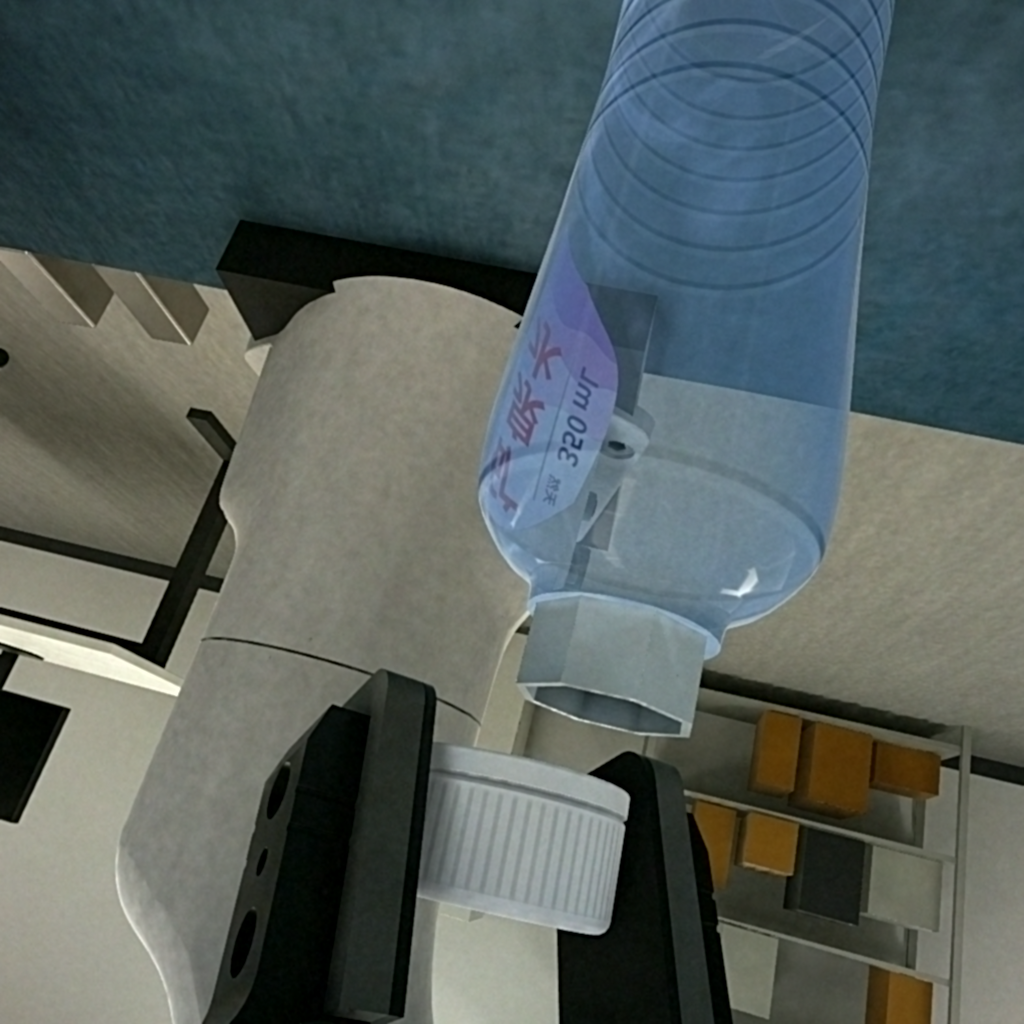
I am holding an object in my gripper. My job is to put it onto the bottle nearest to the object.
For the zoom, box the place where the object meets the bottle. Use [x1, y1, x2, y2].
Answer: [220, 410, 800, 990]
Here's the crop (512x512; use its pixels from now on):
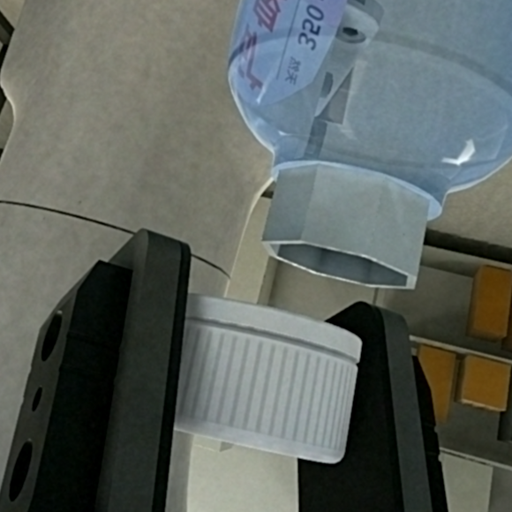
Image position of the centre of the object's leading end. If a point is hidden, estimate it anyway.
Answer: (254, 319)
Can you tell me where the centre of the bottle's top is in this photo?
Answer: (338, 265)
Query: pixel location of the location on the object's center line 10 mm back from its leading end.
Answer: (240, 388)
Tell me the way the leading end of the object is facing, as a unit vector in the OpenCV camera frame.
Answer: [0.20, -0.89, 0.41]
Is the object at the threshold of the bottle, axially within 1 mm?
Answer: No
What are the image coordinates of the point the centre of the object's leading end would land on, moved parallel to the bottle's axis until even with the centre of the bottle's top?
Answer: (274, 239)
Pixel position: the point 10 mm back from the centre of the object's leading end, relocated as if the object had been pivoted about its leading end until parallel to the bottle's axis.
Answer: (237, 387)
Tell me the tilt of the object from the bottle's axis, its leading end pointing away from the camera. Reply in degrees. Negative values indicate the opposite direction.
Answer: 1.6
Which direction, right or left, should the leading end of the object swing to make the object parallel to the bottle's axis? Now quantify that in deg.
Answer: 3.1 degrees right
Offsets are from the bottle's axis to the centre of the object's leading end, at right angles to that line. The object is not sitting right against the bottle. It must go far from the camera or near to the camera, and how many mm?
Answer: Far from the camera, by 7.8 mm.
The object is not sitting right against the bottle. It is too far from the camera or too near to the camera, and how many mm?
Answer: Too near to the camera, by 7.8 mm.
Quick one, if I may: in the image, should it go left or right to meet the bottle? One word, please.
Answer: right
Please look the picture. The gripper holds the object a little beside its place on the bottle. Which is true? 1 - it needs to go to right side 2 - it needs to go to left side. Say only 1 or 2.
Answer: 1
